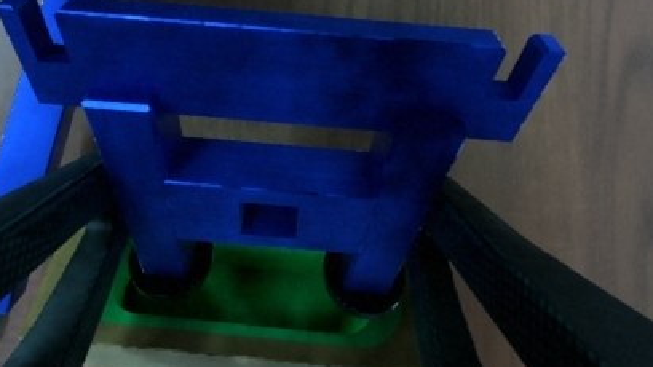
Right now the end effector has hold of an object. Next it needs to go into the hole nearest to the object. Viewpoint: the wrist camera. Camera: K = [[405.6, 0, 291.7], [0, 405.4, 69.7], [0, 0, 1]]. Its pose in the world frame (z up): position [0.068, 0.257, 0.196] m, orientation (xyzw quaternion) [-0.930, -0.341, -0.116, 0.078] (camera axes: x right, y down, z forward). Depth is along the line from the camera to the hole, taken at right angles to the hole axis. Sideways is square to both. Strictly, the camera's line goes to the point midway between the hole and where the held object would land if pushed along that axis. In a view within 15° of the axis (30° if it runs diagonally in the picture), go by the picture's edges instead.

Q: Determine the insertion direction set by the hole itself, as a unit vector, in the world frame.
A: [0.41, -0.45, -0.80]
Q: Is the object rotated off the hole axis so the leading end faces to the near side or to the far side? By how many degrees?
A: 6° to the near side
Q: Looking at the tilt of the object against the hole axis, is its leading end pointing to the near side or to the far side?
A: Near side
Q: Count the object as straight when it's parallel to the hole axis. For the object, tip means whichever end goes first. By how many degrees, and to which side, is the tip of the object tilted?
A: 10° to the right
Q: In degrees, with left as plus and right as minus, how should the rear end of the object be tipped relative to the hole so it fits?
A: -10°
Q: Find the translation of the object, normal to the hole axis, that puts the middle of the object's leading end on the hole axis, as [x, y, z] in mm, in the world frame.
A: [-4.0, -2.5, -0.6]
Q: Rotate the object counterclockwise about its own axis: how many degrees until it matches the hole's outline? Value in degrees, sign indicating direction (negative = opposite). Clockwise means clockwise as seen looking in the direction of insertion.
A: 1
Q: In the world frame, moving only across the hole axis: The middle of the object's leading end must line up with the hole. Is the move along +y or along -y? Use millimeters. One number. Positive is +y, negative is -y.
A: -2.5
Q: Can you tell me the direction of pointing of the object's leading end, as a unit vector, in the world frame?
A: [0.56, -0.48, -0.68]
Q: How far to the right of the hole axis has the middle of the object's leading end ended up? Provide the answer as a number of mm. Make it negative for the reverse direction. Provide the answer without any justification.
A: 4.5
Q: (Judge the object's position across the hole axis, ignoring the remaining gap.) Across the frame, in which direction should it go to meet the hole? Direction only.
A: left
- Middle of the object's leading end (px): (267, 267)
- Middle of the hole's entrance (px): (247, 273)
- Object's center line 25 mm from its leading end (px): (270, 218)
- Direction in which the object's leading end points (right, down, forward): [-0.07, 0.77, 0.63]
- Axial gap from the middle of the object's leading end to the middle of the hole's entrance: 6.8 mm
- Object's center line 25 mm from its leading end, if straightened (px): (283, 235)
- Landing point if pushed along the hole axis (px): (264, 274)
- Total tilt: 11°
